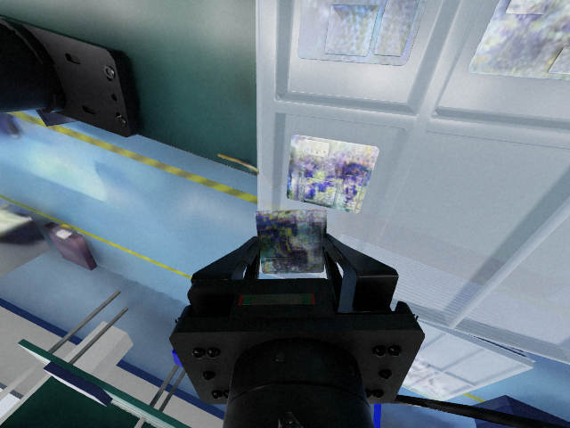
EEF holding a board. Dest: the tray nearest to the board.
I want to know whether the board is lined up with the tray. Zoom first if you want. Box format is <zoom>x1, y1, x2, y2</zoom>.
<zoom>200, 20, 550, 370</zoom>
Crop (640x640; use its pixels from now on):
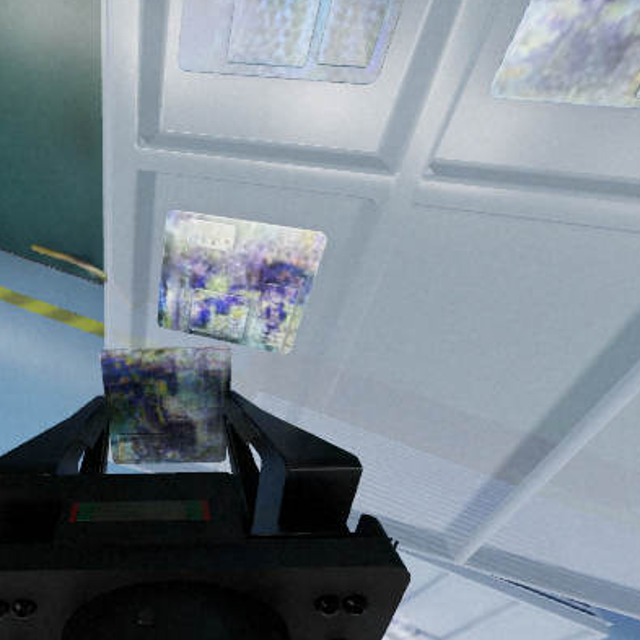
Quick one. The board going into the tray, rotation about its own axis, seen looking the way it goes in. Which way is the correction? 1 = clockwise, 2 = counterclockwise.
1
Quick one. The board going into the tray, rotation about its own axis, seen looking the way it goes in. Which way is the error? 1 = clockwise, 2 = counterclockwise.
2
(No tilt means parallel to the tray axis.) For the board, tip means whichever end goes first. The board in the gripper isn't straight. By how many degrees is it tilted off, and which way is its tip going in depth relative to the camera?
9.0°, tip away from the camera
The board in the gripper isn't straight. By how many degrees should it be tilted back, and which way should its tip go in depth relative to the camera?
9.0°, tip toward the camera
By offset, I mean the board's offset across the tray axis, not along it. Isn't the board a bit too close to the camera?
No
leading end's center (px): [167, 409]
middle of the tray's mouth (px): [215, 373]
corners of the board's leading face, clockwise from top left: [99, 349], [233, 345], [225, 461], [112, 463]
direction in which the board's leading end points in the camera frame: [0.02, -0.47, 0.88]
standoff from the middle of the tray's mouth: 17.7 mm
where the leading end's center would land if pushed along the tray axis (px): [176, 387]
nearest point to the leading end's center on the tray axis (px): [208, 395]
